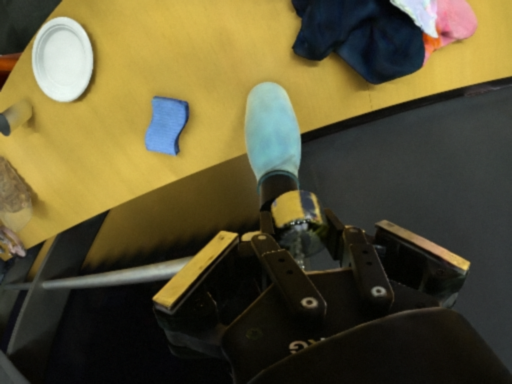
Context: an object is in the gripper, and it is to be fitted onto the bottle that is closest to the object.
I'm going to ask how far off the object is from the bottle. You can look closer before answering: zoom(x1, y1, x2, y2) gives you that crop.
zoom(250, 150, 390, 290)
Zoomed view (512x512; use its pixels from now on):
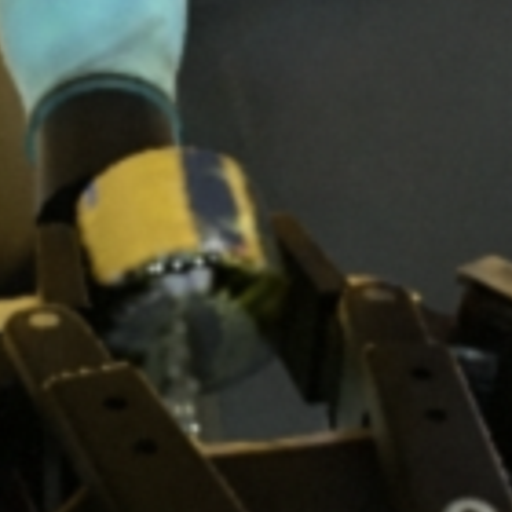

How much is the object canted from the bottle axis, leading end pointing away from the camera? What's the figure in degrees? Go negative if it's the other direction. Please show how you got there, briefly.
If it were straight, the object would be seen about 47° from end-on
It's seen about 43° from end-on
Its back end leans 47 - 43 = 4° toward the camera, so its leading end points away from the camera
Answer: 4

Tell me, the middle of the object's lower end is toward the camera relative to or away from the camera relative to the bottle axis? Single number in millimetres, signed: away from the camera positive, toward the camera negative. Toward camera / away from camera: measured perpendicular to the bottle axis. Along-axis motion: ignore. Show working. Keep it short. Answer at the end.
Leading end at [168, 224], bottle at [113, 229]
Gap along the axis ≈ 10.0 mm
Pushed straight on, it lands at [162, 189]
Its miss has a component of 32.0 px toward the camera
Scale that way ≈ 3.31 px/mm
Offset = 32.0 / 3.31 = 9.7 mm
Answer: -9.7

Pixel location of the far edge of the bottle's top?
[121, 279]

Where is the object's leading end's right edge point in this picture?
[264, 209]

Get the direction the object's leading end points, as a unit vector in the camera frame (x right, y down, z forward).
[0.00, -0.60, 0.80]

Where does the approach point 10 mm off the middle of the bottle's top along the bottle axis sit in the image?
[116, 263]

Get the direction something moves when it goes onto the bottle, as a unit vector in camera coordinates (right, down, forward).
[0.00, -0.66, 0.75]

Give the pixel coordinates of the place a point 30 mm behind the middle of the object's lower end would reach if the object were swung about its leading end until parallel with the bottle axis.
[188, 347]
